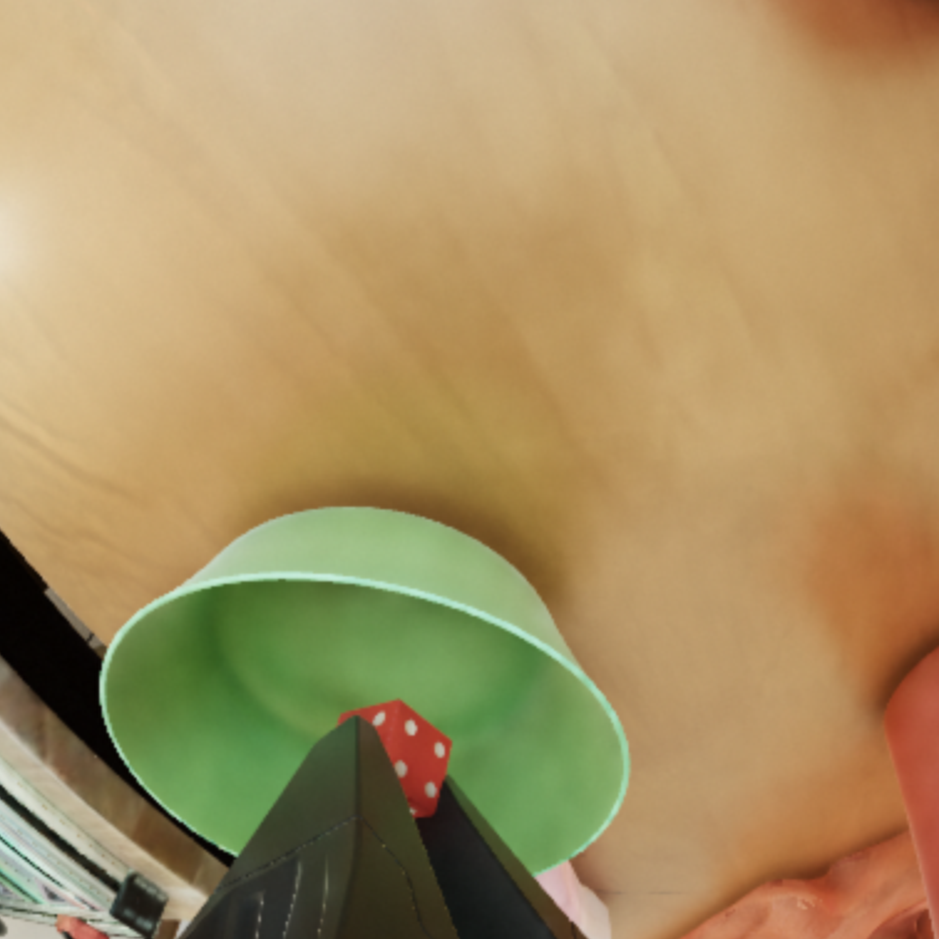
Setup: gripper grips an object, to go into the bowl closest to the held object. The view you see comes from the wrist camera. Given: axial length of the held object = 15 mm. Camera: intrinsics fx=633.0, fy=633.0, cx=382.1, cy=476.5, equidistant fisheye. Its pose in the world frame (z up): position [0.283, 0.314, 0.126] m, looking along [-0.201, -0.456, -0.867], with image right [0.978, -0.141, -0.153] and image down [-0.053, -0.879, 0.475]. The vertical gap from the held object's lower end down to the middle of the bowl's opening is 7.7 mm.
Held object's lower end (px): (396, 726)
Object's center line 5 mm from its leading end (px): (389, 750)
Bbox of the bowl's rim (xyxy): [104, 578, 622, 894]
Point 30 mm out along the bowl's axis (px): (322, 905)
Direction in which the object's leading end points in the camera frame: [0.26, -0.60, 0.76]
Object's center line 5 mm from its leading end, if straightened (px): (392, 748)
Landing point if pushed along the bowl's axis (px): (402, 693)
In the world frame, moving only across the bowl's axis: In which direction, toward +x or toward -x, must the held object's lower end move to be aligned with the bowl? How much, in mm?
-x, 15 mm
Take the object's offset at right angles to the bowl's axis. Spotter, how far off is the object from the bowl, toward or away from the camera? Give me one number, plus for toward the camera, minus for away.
+34 mm
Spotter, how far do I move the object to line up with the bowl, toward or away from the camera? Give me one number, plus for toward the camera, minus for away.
-34 mm
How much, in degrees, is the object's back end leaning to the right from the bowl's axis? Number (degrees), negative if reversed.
-5
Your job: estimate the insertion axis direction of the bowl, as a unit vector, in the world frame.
[0.00, 0.00, -1.00]
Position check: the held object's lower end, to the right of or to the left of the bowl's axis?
Right
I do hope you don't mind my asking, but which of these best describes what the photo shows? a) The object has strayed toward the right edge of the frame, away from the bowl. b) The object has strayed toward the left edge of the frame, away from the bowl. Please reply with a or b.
a
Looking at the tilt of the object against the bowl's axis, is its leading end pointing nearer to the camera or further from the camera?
Nearer
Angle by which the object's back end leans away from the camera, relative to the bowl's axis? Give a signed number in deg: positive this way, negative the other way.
+10
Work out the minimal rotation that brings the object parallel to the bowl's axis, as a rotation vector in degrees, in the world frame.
[-8, 8, 0]
